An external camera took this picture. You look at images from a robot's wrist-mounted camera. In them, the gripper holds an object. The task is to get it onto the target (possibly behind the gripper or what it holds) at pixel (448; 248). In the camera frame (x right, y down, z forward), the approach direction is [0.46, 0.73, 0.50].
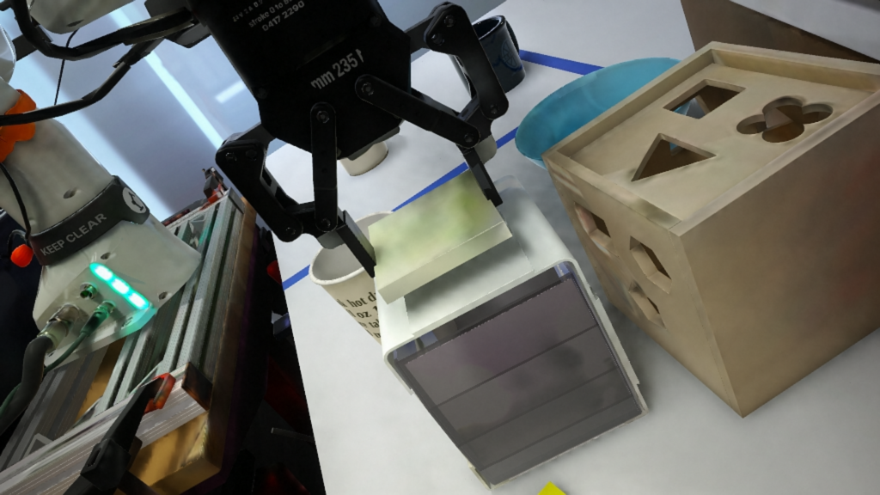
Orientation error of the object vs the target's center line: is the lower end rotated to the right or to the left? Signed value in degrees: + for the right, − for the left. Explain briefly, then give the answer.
Lower end at (436, 237)
10 mm back along its center line: (428, 224)
If it were straight, that would be at (428, 224)
The difference has a component of 0.2 px to the left
At about 1.75 px/mm, that's 0.2 / 1.75 = 0.1 mm
Its rear end leans asin(0.1 / 10) = 1° that way, so its lower end points to the right
Final answer: 1

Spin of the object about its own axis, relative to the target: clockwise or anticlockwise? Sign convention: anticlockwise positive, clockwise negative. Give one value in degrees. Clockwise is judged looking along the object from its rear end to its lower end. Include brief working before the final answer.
Across its lower end, its midline runs from (381, 269) to (492, 205)
Matched to the target, that would run from (381, 269) to (493, 205)
So it's rolled about 1° anticlockwise
Final answer: 1

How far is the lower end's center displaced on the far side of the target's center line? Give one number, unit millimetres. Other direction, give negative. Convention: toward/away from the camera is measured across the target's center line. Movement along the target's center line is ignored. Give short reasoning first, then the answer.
Lower end at (436, 237), target at (448, 248)
Gap along the axis ≈ 15.7 mm
Pushed straight on, it lands at (448, 257)
Its miss has a component of 7.7 px nearer to the camera
Scale that way ≈ 0.86 px/mm
Offset = 7.7 / 0.86 = 9.0 mm
Final answer: -9.0

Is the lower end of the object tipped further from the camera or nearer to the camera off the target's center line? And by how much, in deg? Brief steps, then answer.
If it were straight, the object would be seen about 61° from end-on
It's seen about 62° from end-on
Its rear end leans 62 - 61 = 1° further from the camera, so its lower end points nearer to the camera
Final answer: nearer, 1°

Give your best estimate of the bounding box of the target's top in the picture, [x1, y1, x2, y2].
[385, 179, 535, 338]

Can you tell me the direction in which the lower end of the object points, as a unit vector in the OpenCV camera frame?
[0.48, 0.74, 0.48]

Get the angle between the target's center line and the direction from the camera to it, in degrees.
60°

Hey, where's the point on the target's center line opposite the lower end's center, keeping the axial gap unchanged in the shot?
(436, 228)
